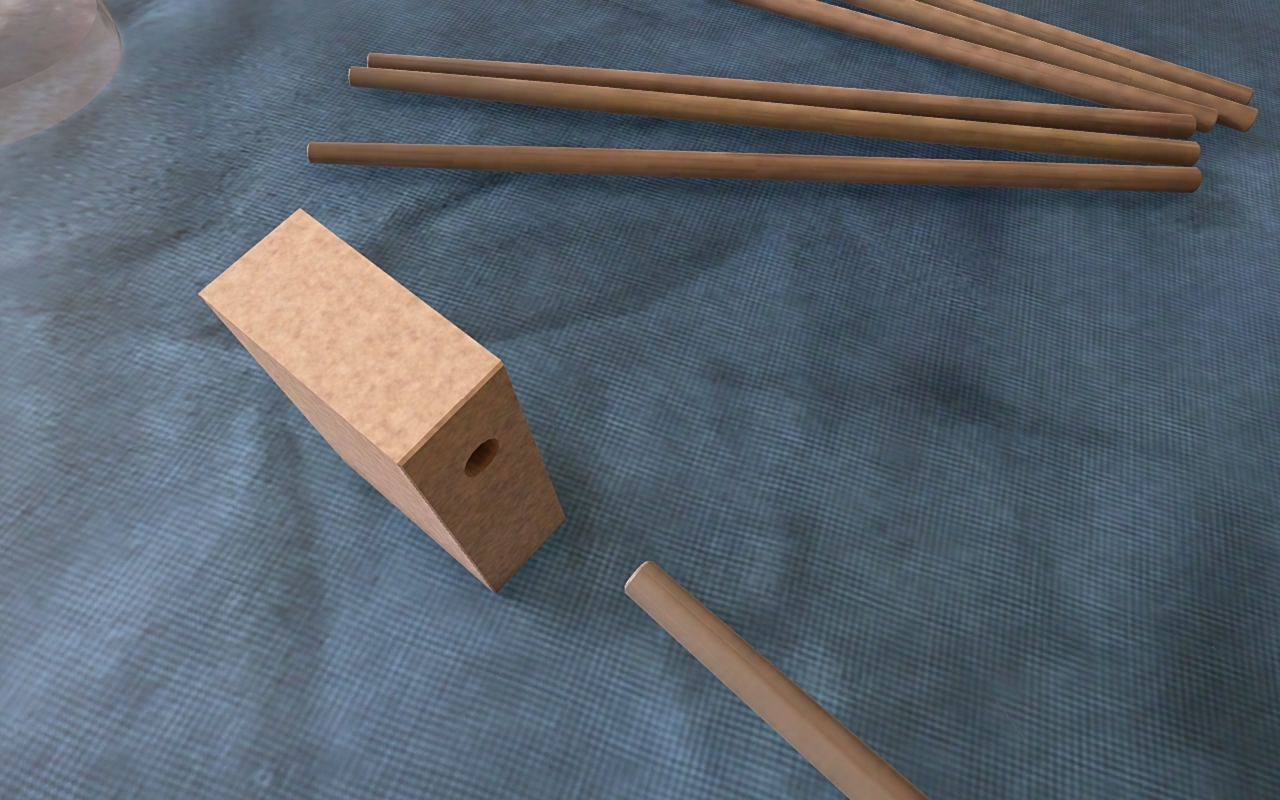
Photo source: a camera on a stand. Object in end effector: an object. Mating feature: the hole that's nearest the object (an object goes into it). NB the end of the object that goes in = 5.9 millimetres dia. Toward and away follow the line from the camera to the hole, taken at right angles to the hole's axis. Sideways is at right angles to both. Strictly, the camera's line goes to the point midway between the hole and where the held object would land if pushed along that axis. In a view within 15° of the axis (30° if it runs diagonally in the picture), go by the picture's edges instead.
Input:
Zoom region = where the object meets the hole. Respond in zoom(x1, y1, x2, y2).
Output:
zoom(360, 310, 850, 800)
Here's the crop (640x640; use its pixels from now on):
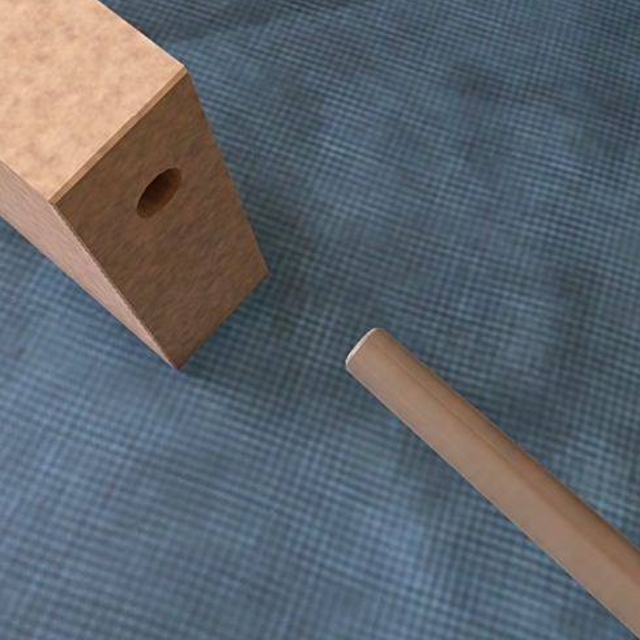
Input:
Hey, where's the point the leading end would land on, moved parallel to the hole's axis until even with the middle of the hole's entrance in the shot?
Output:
(144,169)
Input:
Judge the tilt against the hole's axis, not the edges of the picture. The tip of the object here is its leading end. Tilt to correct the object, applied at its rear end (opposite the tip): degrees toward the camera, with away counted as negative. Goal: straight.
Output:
6°
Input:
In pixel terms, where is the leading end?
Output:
(360,345)
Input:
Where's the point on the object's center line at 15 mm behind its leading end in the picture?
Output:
(481,453)
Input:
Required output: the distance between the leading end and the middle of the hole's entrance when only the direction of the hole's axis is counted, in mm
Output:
29.3
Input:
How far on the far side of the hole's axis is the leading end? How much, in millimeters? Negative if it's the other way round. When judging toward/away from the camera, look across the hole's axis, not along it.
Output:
-6.3
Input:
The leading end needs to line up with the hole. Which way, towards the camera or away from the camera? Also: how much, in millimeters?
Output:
6.3 mm away
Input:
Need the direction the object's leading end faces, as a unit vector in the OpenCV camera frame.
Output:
[-0.75, -0.62, 0.24]
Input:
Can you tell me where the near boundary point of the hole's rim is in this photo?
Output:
(148,184)
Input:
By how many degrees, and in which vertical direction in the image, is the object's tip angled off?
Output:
2° up
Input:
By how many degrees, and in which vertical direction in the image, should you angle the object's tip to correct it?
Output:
2° down
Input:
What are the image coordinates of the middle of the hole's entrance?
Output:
(159,193)
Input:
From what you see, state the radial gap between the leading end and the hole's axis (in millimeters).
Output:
6.4
